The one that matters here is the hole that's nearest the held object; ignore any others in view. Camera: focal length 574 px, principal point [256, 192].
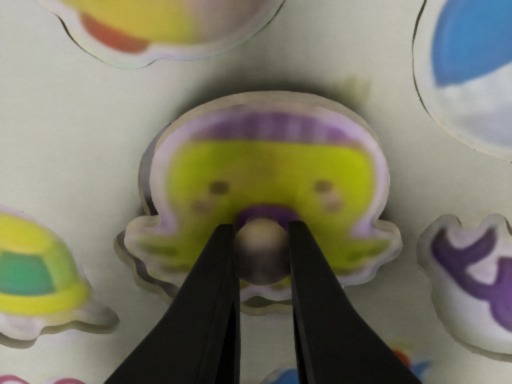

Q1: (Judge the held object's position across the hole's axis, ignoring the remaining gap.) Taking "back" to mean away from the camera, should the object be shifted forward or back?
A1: back
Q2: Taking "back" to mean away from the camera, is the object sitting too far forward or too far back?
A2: too far forward
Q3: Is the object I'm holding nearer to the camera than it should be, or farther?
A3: It's nearer than it should be.
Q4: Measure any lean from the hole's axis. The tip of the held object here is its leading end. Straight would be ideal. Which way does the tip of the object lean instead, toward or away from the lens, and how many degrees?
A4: Toward the lens, 15°
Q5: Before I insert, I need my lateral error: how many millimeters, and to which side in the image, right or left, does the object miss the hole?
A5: 5.1 mm, right
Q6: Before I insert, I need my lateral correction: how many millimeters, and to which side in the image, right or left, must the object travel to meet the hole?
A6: 5.1 mm, left
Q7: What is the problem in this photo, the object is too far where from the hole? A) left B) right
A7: B
